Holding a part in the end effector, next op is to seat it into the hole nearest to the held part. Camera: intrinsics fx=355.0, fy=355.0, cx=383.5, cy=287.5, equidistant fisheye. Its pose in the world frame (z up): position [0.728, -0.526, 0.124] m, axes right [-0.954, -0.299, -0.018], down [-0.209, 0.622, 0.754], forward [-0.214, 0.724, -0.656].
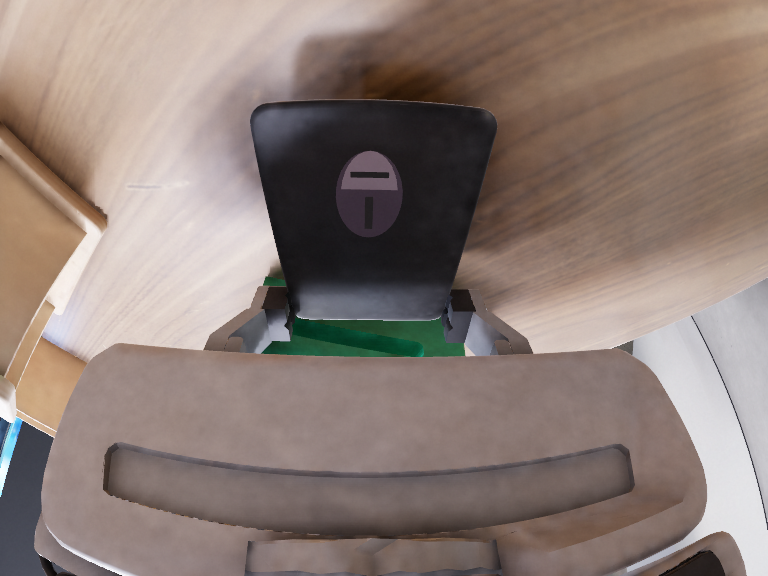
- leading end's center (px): x=368, y=317
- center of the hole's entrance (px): x=357, y=339
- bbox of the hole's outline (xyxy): [285, 318, 423, 357]
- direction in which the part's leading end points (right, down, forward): [-0.05, 0.61, 0.79]

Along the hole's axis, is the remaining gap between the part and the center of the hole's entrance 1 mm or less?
no
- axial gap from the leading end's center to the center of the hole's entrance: 21.6 mm
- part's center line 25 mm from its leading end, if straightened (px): x=385, y=282
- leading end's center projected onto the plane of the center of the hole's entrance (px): x=357, y=341

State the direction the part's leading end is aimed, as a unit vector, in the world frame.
[-0.25, 0.97, -0.06]

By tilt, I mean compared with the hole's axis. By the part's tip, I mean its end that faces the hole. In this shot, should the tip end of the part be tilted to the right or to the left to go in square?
It should be tilted to the left.

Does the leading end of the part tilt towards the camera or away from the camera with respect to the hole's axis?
away

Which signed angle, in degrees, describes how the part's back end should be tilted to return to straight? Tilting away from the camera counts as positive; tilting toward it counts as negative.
+8°

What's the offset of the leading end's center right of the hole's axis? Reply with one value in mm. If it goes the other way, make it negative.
0.6

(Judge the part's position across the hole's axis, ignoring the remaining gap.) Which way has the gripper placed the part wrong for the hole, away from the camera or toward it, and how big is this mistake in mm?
Toward the camera, 1.5 mm.

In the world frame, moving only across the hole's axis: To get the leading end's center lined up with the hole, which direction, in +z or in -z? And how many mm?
1.6 mm -z

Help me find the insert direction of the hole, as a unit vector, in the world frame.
[0.00, 1.00, 0.00]

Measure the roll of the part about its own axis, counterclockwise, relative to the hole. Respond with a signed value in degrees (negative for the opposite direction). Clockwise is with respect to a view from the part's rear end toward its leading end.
3

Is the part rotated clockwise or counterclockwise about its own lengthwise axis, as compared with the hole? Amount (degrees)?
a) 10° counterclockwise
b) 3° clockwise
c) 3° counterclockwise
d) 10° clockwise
c
